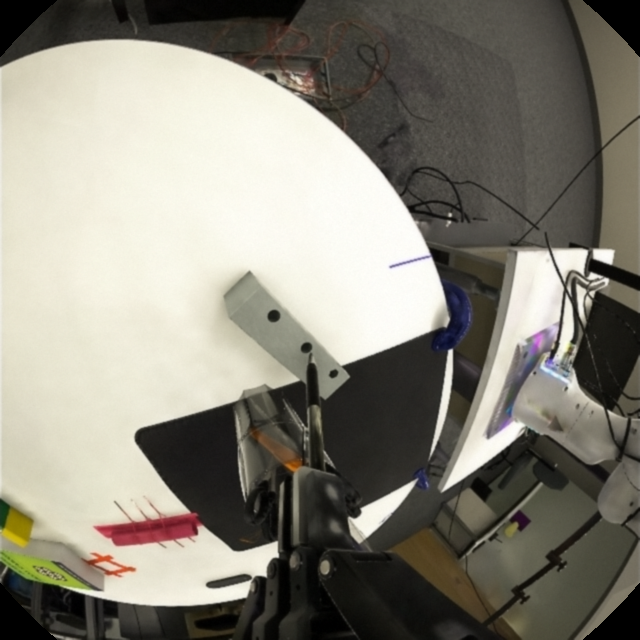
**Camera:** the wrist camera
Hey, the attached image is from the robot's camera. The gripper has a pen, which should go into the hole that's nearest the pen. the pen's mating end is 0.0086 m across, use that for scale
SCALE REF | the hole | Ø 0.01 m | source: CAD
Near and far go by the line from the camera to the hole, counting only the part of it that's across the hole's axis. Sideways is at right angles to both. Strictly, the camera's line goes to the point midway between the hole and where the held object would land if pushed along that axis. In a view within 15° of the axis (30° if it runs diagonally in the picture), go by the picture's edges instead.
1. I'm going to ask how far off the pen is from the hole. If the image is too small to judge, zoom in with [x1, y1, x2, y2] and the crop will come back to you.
[270, 300, 370, 400]
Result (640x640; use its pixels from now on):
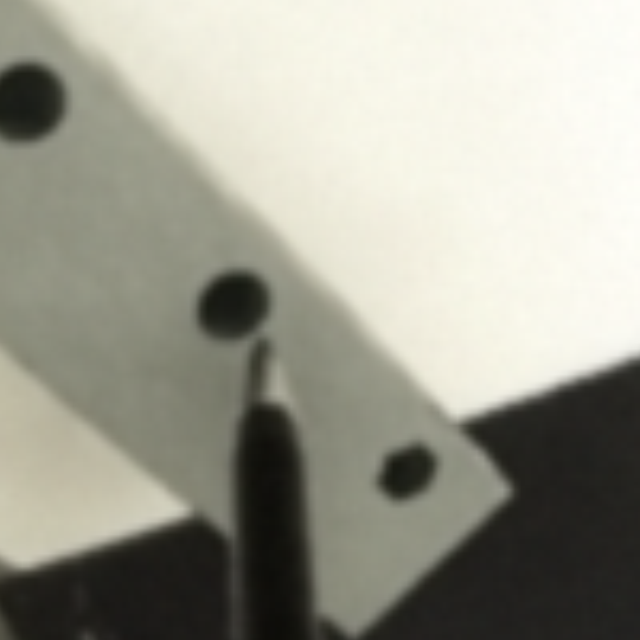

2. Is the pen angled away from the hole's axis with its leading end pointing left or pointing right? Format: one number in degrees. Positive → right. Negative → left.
16.8

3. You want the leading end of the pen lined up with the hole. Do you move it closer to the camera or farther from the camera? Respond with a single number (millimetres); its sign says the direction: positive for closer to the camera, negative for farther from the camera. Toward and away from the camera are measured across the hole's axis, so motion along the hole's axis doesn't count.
4

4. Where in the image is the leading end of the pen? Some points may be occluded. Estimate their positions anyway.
(262, 342)

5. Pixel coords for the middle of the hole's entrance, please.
(233, 306)

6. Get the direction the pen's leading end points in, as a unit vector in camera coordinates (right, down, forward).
[-0.05, -0.40, 0.91]

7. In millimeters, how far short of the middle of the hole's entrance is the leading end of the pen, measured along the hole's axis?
5 mm

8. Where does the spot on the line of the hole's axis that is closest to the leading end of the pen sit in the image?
(247, 324)

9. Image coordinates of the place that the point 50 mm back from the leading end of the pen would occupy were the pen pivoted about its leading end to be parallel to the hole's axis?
(431, 559)

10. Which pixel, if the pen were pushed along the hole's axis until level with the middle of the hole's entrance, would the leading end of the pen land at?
(249, 324)
